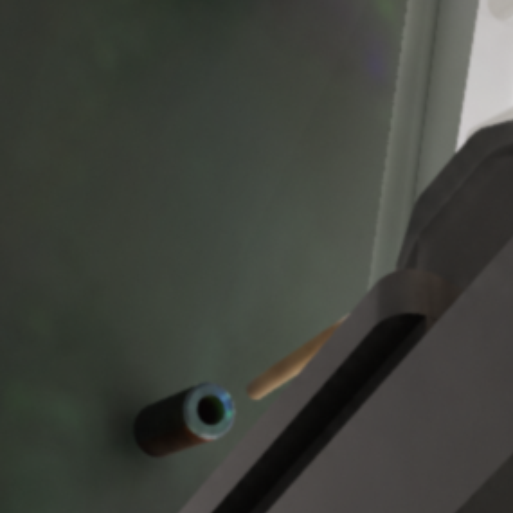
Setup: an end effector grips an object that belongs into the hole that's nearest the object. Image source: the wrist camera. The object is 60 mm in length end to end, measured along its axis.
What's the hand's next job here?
Tilt the object's back end 6 degrees down in the image and 2 degrees closer to the camera, pivoting on its leading end. Shift the object 4.7 mm closer to the camera. Then guide it straight in.
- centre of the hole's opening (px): (210, 410)
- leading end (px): (254, 390)
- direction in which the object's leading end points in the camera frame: [-0.53, 0.45, 0.71]
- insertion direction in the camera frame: [-0.55, 0.34, 0.76]
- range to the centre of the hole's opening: 20.9 cm
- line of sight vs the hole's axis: 27 degrees
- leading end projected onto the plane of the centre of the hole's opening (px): (244, 394)
